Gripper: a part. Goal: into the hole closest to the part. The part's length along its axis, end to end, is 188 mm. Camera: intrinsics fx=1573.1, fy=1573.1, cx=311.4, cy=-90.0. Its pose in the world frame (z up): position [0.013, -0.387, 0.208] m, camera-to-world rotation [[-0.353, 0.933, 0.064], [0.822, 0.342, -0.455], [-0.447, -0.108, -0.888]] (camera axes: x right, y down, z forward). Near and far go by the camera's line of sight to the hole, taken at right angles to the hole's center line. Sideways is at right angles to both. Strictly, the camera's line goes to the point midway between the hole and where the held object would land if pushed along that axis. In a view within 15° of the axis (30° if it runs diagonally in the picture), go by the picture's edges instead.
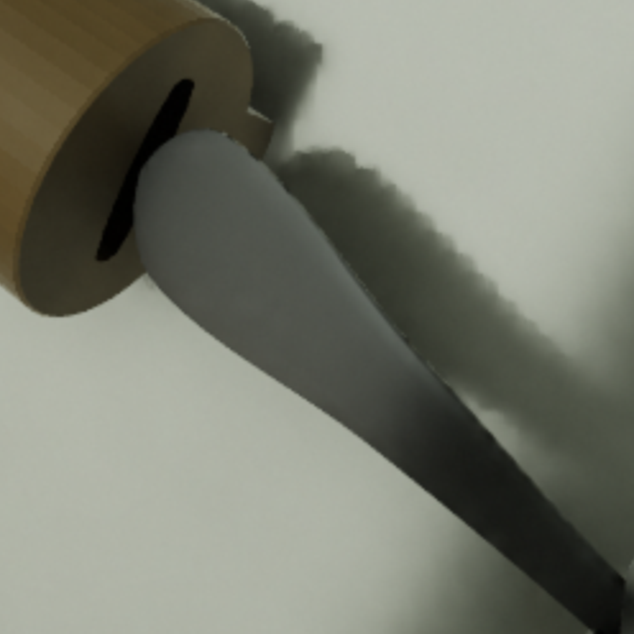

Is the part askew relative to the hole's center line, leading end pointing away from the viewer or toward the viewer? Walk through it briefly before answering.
If it were straight, the part would be seen about 64° from end-on
It's seen about 53° from end-on
Its rear end leans 64 - 53 = 11° toward the viewer, so its leading end points away from the viewer
Final answer: away
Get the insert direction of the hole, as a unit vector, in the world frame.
[-0.11, -0.99, 0.00]
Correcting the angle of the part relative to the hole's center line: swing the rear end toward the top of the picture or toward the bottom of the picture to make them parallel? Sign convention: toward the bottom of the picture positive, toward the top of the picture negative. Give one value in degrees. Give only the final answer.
-6
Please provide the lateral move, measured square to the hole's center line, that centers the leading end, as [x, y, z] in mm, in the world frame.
[0.4, 0.0, -0.1]
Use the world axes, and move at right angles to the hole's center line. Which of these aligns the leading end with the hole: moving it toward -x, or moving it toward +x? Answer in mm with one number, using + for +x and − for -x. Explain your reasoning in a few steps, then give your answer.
Move toward the bottom of the picture ≈ 0.4 mm, along [0.94, -0.10, 0.34]
Move away from the viewer ≈ 0.2 mm, along [0.34, -0.04, -0.94]
x: 0.4 × 0.94 + 0.2 × 0.34 = 0.4 mm
Final answer: 0.4
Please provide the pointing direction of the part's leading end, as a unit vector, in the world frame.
[-0.14, -0.97, -0.21]
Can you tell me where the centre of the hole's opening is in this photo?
(143, 171)
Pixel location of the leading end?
(146, 169)
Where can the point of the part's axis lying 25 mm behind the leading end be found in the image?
(268, 281)
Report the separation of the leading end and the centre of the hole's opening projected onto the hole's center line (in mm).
0.3
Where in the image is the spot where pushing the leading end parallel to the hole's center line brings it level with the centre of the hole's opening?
(144, 168)
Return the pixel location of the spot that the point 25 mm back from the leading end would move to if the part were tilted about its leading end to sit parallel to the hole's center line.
(295, 274)
